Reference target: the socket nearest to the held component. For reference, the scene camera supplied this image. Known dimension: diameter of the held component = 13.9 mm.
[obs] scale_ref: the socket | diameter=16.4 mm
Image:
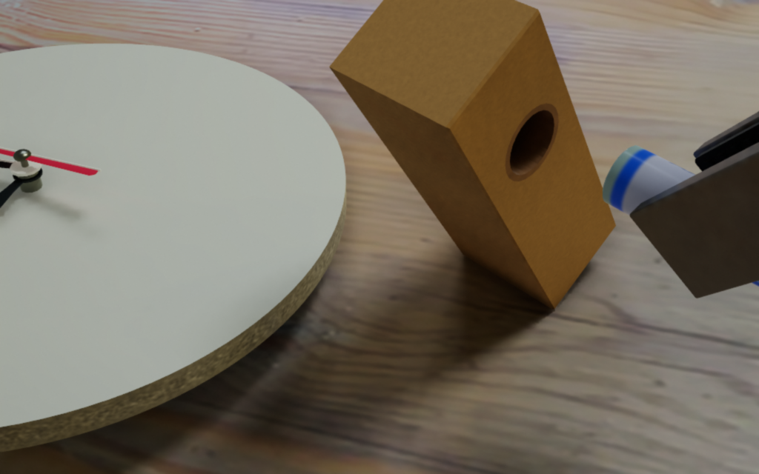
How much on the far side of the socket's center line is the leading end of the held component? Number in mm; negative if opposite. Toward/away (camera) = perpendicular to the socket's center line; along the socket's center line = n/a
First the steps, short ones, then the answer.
Leading end at [619, 173], socket at [532, 143]
Gap along the axis ≈ 23.9 mm
Pushed straight in, it lands at [532, 131]
Its miss has a component of 5.1 px to the near side
Scale that way ≈ 2.04 px/mm
Offset = 5.1 / 2.04 = 2.5 mm
So: -2.5

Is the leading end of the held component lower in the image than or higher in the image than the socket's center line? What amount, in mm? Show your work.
Leading end at [619, 173], socket at [532, 143]
Gap along the axis ≈ 23.9 mm
Pushed straight in, it lands at [532, 131]
Its miss has a component of 10.9 px toward the top of the picture
Scale that way ≈ 4.34 px/mm
Offset = 10.9 / 4.34 = 2.5 mm
So: higher, 2.5 mm
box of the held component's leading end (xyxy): [600, 144, 638, 201]
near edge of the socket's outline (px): [516, 135]
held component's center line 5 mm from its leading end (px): [639, 183]
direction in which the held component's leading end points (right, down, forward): [-0.71, -0.48, 0.51]
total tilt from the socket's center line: 3 degrees
